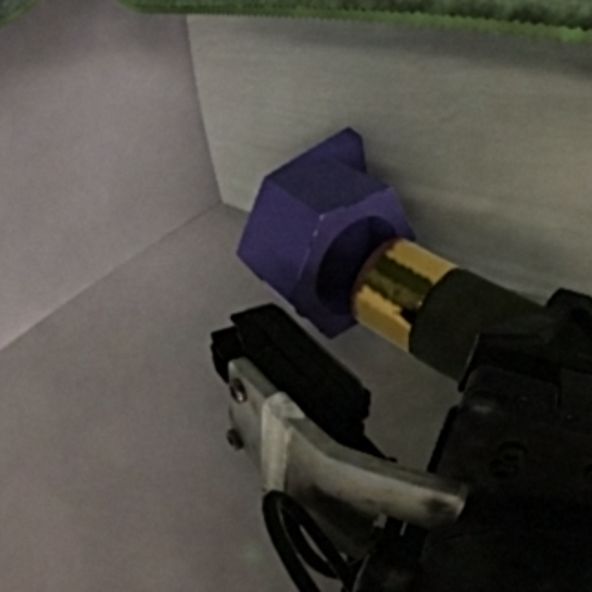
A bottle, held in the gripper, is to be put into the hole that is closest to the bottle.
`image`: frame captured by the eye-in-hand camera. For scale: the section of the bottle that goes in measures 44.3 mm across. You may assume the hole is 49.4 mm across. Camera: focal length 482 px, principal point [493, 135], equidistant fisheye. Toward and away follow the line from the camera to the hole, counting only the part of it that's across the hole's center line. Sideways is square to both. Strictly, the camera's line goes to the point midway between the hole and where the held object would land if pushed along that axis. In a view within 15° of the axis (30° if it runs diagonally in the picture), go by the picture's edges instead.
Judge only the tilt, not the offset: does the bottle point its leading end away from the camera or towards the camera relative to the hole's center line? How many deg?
towards, 6°

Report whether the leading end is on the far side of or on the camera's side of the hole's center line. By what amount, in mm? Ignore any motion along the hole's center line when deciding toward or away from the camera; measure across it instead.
far side, 14.0 mm

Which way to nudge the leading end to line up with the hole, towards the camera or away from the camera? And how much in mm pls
towards, 14.0 mm

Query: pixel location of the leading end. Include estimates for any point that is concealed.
[381, 279]

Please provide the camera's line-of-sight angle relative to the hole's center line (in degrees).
53°

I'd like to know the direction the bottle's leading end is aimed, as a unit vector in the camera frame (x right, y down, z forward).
[-0.86, -0.32, 0.39]

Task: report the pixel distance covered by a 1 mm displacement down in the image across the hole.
2.2

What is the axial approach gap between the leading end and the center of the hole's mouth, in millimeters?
4.1 mm

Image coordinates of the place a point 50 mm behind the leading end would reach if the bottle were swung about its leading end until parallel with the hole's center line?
[468, 331]

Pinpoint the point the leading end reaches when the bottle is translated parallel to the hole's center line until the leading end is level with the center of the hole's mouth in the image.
[375, 276]

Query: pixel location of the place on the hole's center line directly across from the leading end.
[365, 271]

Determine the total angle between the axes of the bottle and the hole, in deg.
7°

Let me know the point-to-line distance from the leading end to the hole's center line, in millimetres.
14.0 mm
